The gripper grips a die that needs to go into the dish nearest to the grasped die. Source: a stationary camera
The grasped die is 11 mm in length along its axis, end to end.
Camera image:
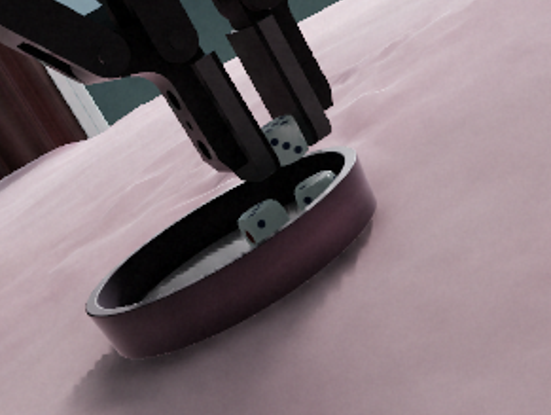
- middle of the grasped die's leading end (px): (291,156)
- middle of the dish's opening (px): (219,226)
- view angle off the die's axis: 71°
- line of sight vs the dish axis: 78°
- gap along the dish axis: 3.6 mm
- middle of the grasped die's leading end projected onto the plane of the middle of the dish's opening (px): (297,167)
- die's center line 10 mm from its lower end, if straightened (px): (274,126)
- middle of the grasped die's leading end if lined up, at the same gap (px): (212,214)
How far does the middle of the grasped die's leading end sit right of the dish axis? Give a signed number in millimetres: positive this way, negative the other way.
26.8
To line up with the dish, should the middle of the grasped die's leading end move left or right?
left
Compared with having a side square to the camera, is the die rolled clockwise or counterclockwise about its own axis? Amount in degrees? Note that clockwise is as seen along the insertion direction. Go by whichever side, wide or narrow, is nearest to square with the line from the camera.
counterclockwise, 1°
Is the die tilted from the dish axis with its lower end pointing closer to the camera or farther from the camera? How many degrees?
farther, 8°
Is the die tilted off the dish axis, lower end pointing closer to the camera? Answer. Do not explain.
no
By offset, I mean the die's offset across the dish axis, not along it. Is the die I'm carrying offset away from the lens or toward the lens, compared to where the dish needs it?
It's offset away from the lens.
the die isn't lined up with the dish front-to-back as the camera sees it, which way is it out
back, away from the camera
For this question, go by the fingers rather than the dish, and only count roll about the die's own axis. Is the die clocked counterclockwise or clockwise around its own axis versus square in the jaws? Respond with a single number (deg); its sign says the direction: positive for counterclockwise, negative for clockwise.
-20
